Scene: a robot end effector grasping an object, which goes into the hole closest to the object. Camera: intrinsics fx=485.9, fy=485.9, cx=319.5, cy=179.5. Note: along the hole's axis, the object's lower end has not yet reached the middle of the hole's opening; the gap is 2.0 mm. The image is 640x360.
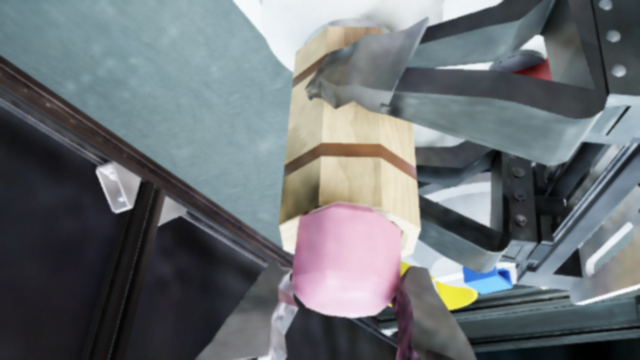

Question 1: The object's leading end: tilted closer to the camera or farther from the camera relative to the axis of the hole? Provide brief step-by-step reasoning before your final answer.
If it were straight, the object would be seen about 61° from end-on
It's seen about 64° from end-on
Its rear end leans 64 - 61 = 3° farther from the camera, so its leading end points closer to the camera
Answer: Closer

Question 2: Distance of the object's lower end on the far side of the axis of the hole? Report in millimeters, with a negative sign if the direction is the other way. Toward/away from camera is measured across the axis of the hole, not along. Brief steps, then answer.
Leading end at x=349, y=217, hole at x=348, y=240
Gap along the axis ≈ 2.0 mm
Pushed straight in, it lands at x=349, y=211
Its miss has a component of 28.9 px closer to the camera
Scale that way ≈ 1.57 px/mm
Offset = 28.9 / 1.57 = 18.4 mm
Answer: -18.4

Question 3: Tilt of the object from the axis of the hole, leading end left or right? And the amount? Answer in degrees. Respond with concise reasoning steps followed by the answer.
Leading end at x=349, y=217
20 mm back along its center line: x=344, y=287
If it were straight, that would be at x=348, y=286
The difference has a component of 4.7 px left
At about 3.92 px/mm, that's 4.7 / 3.92 = 1.2 mm
Its rear end leans asin(1.2 / 20) = 3° that way, so its leading end points right
Answer: 3° right

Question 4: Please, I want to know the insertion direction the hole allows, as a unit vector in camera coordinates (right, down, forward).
[0.04, -0.84, 0.54]

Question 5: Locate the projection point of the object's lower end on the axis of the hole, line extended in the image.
x=348, y=246
